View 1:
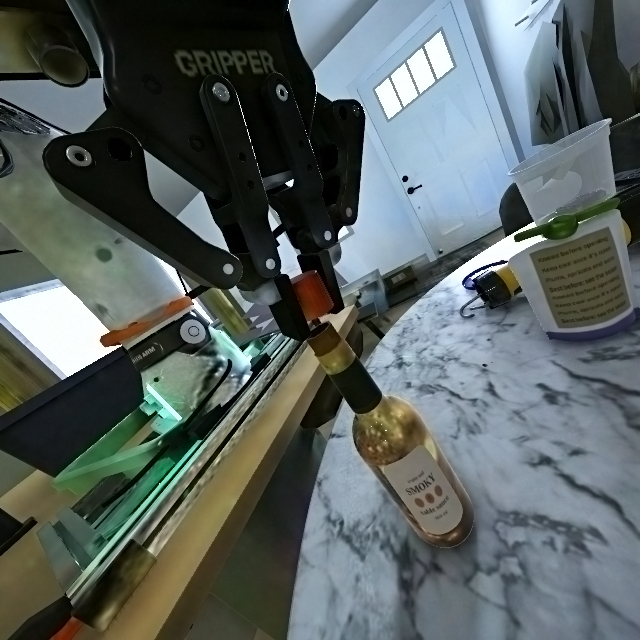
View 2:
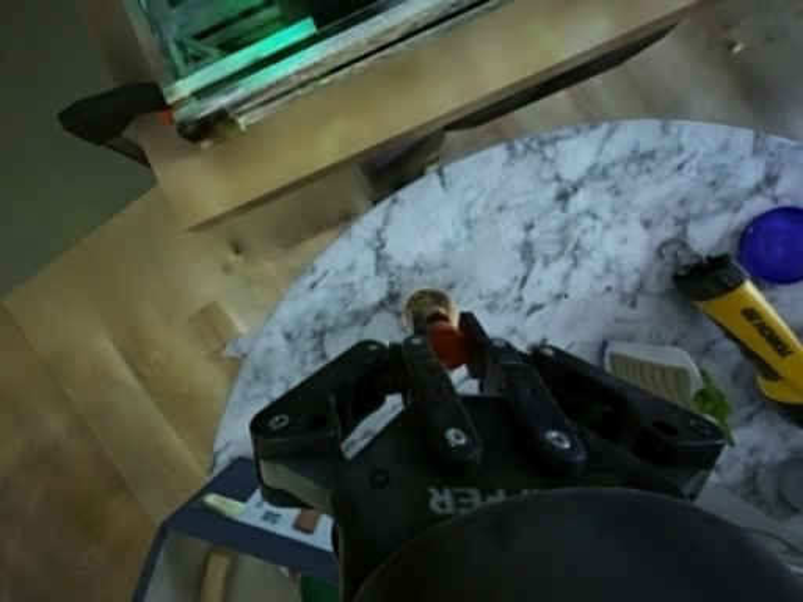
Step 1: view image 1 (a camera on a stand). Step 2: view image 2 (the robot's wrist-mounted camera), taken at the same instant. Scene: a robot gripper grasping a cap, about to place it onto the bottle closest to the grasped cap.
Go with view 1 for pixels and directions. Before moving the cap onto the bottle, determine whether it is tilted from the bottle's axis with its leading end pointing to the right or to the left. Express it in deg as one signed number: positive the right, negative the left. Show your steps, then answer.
Leading end at (314, 312)
20 mm back along its center line: (300, 280)
If it were straight, that would be at (294, 282)
The difference has a component of 6.1 px to the right
At about 1.84 px/mm, that's 6.1 / 1.84 = 3.3 mm
Its back end leans asin(3.3 / 20) = 9° that way, so its leading end points to the left
Answer: -9

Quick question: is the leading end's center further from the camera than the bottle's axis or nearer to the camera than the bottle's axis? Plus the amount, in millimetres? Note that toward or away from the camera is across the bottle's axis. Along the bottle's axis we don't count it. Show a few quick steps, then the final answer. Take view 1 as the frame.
Leading end at (314, 312), bottle at (317, 330)
Gap along the axis ≈ 11.0 mm
Pushed straight on, it lands at (324, 327)
Its miss has a component of 2.0 px nearer to the camera
Scale that way ≈ 0.49 px/mm
Offset = 2.0 / 0.49 = 4.1 mm
Answer: nearer, 4.1 mm

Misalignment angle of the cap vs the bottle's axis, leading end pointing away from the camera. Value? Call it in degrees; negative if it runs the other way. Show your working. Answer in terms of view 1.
If it were straight, the cap would be seen about 77° from end-on
It's seen about 73° from end-on
Its back end leans 77 - 73 = 4° nearer to the camera, so its leading end points further from the camera
Answer: 4
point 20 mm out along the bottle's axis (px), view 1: (298, 302)
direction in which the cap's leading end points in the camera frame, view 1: [0.38, 0.86, 0.33]
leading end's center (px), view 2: (440, 339)
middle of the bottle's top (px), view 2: (436, 327)
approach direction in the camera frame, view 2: [0.05, -0.05, 1.00]
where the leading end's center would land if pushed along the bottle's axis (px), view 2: (439, 336)
